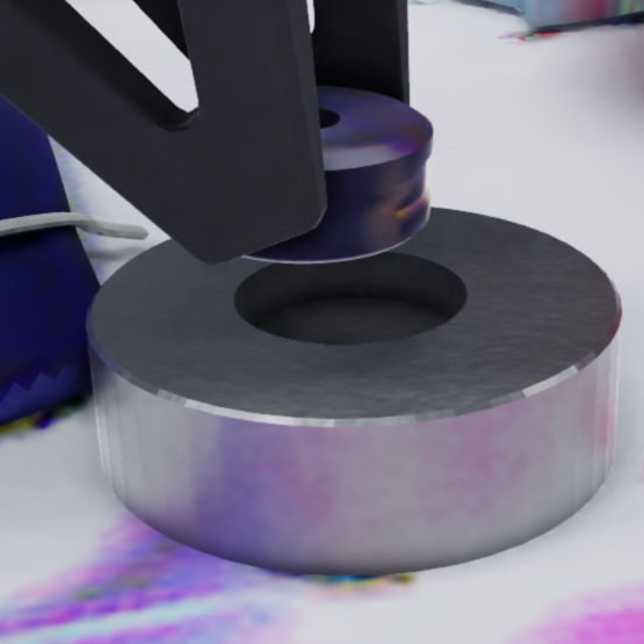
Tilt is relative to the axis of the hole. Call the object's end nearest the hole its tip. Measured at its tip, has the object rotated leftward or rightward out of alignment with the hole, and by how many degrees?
Leftward, 2°

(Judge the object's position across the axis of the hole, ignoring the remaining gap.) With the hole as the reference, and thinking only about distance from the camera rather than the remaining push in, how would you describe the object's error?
Closer to the camera than the target

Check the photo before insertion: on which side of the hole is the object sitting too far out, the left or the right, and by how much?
The left, 5.0 mm

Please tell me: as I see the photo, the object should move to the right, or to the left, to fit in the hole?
To the right

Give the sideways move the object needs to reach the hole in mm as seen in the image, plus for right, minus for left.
+5.0 mm
